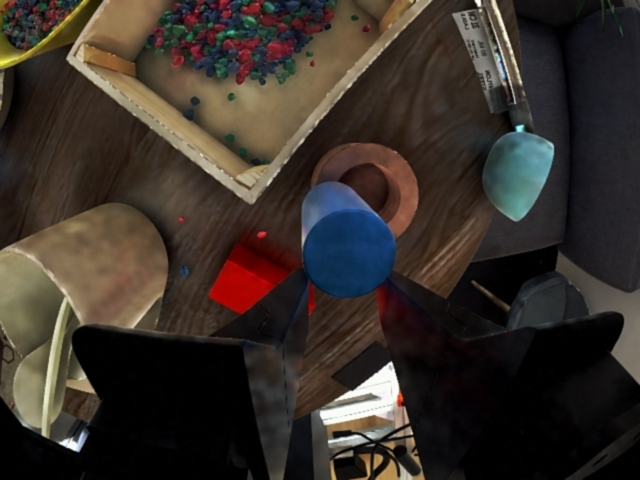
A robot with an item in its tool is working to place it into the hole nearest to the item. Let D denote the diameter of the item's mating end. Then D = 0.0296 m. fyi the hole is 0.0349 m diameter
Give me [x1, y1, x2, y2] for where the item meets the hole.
[230, 100, 440, 310]
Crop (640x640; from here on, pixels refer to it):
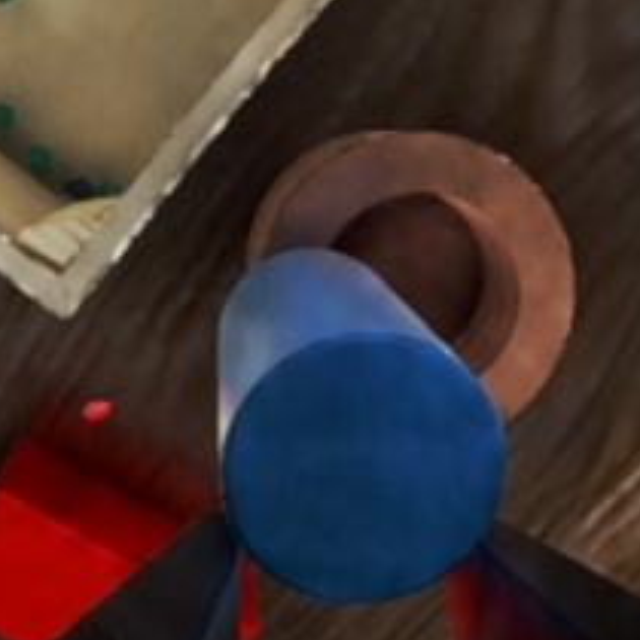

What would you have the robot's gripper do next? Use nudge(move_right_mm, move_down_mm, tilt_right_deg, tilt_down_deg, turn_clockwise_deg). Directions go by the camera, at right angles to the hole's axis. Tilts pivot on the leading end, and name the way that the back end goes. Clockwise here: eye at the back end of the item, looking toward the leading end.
nudge(18.6, -6.0, 0, -1, 0)

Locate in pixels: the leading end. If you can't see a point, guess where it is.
[310, 338]

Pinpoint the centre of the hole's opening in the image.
[420, 297]

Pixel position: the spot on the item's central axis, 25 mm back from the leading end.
[328, 380]

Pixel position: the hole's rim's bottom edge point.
[416, 399]

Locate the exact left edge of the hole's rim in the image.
[315, 297]

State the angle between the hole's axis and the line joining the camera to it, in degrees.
16

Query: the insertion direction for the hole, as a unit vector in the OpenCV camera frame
[-0.06, -0.31, 0.95]

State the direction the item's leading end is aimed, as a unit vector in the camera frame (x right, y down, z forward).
[-0.06, -0.32, 0.95]

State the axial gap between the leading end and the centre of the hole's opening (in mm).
4

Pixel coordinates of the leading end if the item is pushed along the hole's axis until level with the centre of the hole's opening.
[308, 333]

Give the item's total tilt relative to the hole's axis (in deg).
1
